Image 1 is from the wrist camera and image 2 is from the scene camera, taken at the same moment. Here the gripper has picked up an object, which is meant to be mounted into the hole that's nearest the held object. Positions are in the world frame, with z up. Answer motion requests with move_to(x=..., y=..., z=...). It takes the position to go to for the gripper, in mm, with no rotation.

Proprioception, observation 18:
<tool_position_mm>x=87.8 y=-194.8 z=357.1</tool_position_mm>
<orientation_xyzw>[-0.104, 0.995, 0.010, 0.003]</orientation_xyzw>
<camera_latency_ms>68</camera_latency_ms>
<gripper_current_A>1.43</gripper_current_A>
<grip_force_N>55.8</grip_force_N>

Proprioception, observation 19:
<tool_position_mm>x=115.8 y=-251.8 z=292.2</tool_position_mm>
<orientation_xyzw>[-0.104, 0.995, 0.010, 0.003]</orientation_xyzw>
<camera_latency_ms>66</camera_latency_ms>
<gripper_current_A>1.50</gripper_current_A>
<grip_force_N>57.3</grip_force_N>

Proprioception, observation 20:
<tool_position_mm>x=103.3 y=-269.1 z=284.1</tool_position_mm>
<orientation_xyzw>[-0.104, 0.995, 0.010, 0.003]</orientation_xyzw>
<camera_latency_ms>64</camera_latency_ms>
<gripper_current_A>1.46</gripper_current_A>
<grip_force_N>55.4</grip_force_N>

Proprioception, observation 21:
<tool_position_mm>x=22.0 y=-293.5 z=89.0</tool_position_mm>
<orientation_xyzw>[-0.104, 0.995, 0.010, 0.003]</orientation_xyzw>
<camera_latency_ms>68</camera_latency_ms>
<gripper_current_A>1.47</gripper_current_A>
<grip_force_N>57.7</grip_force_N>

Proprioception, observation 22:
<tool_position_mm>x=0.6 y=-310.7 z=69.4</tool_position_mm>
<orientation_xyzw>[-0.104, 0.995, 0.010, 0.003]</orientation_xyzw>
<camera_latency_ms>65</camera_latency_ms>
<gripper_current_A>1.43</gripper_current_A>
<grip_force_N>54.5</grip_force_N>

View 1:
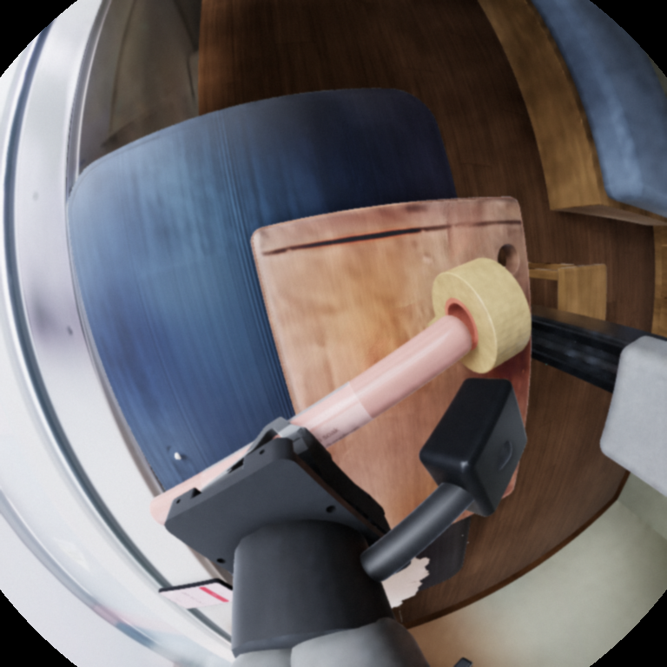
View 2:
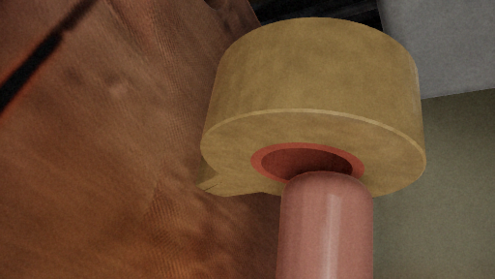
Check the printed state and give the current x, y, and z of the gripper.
x=0.6 y=-310.7 z=69.4
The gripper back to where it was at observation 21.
move_to(x=22.0, y=-293.5, z=89.0)
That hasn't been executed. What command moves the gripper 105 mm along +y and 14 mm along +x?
move_to(x=14.6, y=-205.7, z=69.4)
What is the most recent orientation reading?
[-0.104, 0.995, 0.010, 0.003]
